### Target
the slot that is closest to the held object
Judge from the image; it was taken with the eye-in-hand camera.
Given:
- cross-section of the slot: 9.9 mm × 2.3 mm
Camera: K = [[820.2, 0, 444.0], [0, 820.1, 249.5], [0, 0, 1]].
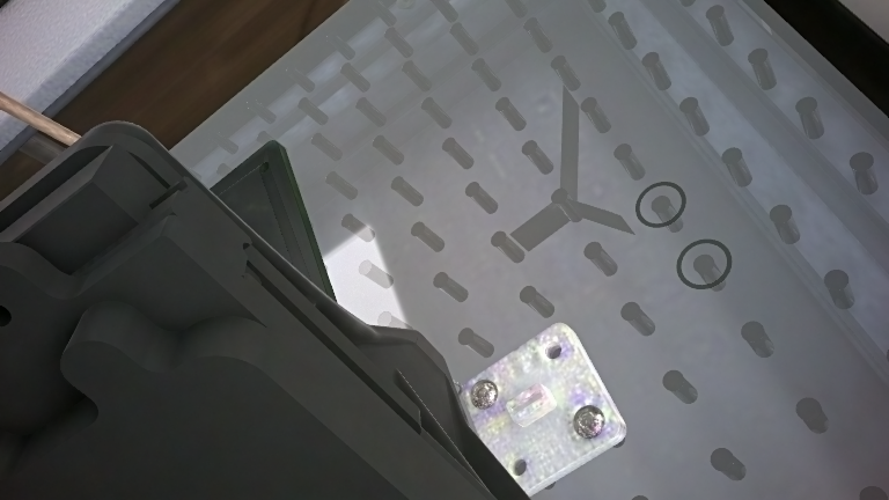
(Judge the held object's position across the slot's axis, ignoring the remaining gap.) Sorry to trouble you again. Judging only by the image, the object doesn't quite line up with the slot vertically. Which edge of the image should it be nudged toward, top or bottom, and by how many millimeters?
Top, 8.1 mm
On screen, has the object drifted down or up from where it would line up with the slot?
Down
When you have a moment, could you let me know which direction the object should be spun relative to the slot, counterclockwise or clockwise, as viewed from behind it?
Clockwise
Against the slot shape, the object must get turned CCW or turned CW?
CW
